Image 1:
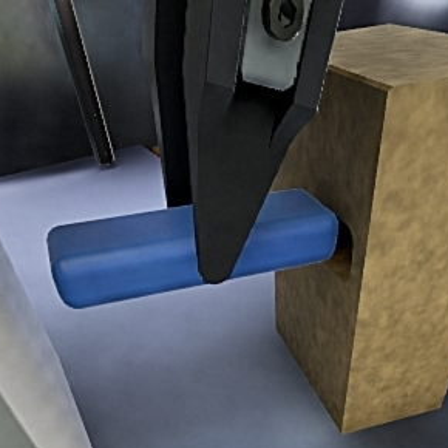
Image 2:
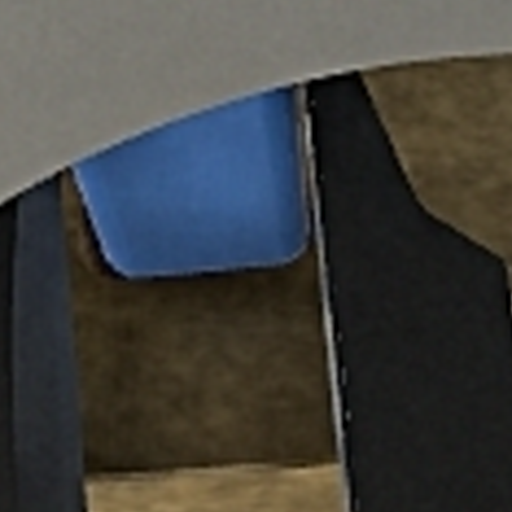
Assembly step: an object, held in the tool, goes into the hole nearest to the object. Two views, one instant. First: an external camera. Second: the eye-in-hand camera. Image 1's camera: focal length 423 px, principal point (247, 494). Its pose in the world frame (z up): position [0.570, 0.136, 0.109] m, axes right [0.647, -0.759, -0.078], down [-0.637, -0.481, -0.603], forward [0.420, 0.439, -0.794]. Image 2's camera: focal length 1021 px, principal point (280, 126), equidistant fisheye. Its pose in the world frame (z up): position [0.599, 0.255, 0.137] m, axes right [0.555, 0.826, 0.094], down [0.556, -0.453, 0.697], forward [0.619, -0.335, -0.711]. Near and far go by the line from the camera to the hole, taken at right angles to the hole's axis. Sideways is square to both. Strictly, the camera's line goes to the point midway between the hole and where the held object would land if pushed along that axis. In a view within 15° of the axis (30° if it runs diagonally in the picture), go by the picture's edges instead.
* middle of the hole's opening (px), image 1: (331, 241)
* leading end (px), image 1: (322, 222)
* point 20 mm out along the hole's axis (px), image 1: (258, 257)
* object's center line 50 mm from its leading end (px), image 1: (131, 255)
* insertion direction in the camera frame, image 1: [0.96, -0.27, 0.11]
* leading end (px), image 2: (211, 243)
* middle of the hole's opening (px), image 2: (185, 228)
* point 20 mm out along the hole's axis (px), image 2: (169, 104)
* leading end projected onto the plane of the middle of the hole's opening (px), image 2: (212, 251)
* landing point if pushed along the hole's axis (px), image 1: (327, 221)

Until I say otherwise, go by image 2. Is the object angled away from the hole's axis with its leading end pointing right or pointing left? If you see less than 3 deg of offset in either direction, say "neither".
right

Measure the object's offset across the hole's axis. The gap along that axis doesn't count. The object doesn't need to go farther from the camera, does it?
Yes, it does.

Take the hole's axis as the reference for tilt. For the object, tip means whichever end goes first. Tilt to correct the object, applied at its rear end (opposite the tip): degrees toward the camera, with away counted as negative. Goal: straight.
-3°

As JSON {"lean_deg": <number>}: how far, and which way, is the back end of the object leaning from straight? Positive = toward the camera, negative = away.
{"lean_deg": 3}
